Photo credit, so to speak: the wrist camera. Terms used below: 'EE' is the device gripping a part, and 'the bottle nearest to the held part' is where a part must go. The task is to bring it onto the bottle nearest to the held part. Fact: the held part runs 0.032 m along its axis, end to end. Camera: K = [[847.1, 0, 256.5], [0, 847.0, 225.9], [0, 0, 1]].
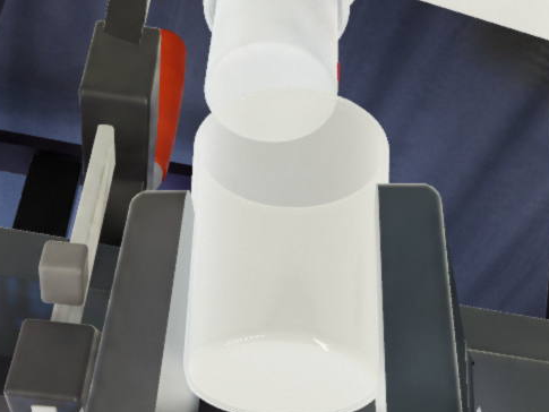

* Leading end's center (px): (290, 154)
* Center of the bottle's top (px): (270, 97)
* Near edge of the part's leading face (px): (295, 86)
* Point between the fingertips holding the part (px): (287, 247)
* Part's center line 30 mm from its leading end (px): (283, 373)
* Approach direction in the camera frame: [0.05, -0.78, 0.63]
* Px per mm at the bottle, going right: 7.7
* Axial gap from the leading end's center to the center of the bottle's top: 7.1 mm
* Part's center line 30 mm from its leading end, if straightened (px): (283, 361)
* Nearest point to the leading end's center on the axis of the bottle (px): (268, 137)
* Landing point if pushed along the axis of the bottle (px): (292, 115)
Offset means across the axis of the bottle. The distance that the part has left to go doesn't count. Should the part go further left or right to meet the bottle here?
left
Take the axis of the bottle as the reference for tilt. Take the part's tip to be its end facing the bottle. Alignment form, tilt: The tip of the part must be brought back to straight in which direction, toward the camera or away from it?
The tip must be brought back 5.0° away from the camera.
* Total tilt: 5.0 degrees
